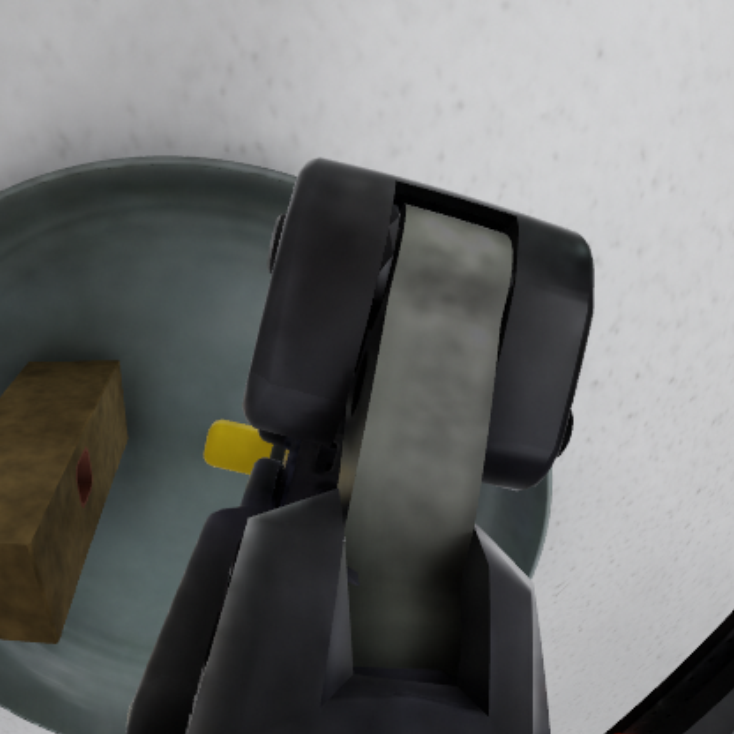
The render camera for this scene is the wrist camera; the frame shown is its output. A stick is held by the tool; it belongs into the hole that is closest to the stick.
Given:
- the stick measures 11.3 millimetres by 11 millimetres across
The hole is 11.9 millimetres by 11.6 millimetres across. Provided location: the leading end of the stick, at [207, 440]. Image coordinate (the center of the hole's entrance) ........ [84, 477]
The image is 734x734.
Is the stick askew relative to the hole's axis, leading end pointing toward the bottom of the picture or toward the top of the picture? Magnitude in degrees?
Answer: 13° up
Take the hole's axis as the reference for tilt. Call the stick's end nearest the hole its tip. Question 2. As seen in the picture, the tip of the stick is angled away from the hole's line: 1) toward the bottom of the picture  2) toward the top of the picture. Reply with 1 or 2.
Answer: 2
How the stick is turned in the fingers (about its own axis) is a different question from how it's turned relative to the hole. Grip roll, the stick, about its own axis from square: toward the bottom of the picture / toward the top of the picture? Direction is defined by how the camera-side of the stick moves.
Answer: up
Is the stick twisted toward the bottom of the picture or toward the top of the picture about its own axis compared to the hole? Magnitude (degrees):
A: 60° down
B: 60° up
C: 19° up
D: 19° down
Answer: C
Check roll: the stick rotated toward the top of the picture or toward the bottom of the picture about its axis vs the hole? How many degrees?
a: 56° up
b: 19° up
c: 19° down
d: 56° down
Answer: b
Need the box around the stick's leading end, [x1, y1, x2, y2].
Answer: [200, 417, 213, 464]
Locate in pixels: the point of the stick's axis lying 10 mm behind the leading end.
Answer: [246, 449]
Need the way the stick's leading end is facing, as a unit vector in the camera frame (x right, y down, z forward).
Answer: [-0.97, -0.22, -0.04]
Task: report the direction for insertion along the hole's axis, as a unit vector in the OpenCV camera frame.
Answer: [-1.00, 0.00, -0.03]
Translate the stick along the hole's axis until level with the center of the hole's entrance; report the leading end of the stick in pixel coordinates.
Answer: [80, 439]
